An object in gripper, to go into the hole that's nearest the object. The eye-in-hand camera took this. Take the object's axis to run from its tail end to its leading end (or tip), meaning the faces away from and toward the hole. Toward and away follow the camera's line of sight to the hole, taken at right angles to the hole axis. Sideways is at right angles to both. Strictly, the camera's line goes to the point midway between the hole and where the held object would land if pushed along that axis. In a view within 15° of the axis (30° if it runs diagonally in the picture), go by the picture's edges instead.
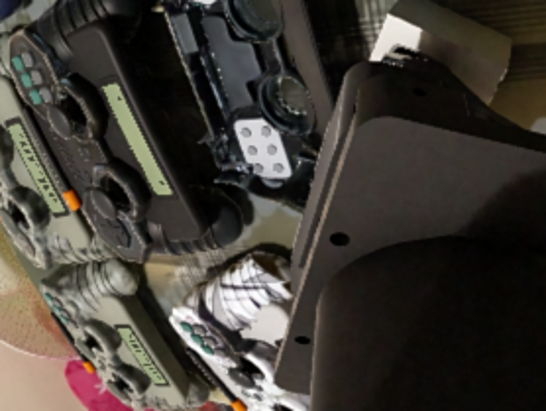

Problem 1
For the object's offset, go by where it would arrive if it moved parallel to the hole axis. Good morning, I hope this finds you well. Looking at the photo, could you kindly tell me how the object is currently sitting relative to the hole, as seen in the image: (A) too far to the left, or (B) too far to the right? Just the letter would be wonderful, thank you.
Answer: A
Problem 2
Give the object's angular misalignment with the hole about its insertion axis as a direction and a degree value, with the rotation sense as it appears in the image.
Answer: anticlockwise 14 deg
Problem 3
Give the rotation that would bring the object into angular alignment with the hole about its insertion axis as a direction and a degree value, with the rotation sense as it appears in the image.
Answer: clockwise 14 deg
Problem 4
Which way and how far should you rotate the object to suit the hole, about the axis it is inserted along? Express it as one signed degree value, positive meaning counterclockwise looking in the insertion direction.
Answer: -14°
